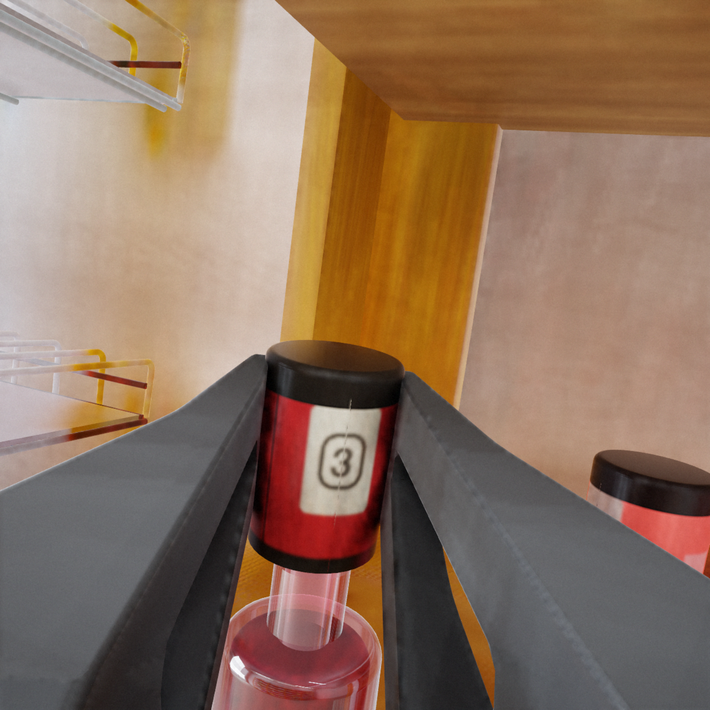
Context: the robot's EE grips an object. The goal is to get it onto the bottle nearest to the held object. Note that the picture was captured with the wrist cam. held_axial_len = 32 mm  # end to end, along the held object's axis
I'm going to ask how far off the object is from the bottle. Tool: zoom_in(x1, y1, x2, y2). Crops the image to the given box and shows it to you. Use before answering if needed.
zoom_in(140, 350, 460, 670)
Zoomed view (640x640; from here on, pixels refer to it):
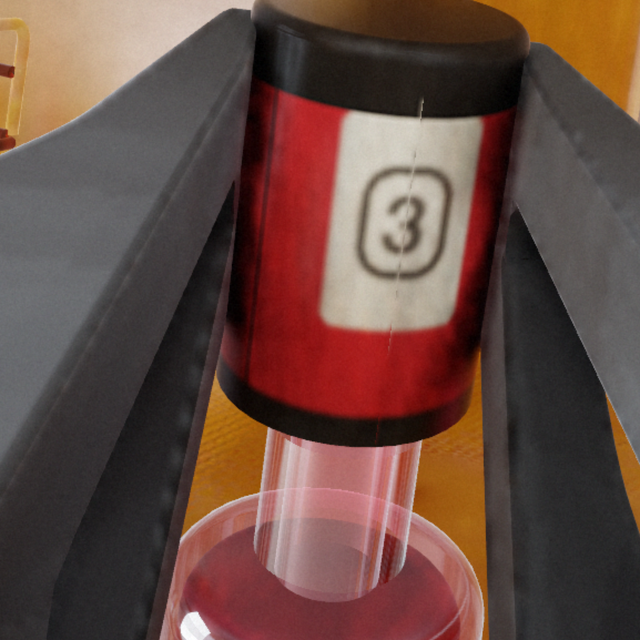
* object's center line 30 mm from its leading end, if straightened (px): (392, 24)
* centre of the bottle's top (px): (346, 421)
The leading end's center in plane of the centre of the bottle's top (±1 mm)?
no
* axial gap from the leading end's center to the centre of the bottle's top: 3.9 mm
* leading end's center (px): (345, 375)
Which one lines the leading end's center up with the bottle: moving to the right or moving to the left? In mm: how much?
right, 0.6 mm
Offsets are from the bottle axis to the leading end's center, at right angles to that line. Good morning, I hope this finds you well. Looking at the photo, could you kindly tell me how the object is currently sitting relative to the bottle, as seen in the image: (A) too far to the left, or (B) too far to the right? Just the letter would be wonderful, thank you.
A
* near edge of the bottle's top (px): (342, 458)
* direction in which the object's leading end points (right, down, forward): [-0.13, 0.97, 0.21]
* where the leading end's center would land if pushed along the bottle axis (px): (339, 419)
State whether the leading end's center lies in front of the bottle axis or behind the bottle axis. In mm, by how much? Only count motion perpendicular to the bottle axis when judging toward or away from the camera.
behind, 0.2 mm
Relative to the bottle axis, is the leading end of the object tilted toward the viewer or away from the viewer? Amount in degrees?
away, 5.0°
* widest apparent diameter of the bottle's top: 155 px
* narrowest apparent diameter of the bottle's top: 70 px
